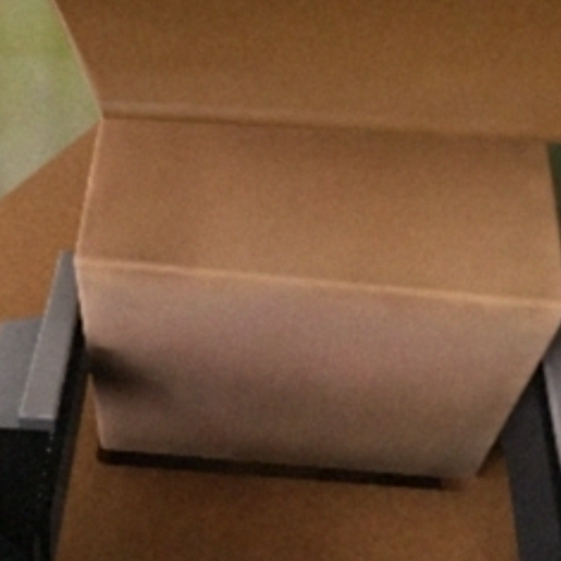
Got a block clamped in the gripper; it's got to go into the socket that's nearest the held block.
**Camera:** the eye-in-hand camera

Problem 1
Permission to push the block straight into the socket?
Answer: No. Swing the block's rear end 15° away from the camera, pivoting on its leading end. Then push it straight in.
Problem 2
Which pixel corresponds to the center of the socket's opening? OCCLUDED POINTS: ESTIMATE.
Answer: (290, 324)
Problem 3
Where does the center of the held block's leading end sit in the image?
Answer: (295, 291)
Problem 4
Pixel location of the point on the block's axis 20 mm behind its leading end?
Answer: (307, 232)
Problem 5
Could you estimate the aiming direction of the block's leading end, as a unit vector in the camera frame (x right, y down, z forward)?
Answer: [-0.11, 0.63, 0.77]
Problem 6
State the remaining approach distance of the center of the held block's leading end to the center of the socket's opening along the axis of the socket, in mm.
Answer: 9 mm
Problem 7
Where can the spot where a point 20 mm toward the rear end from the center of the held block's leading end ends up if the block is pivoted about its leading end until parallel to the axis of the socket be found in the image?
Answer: (308, 205)
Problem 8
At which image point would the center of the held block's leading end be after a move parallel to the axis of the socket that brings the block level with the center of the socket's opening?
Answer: (290, 325)
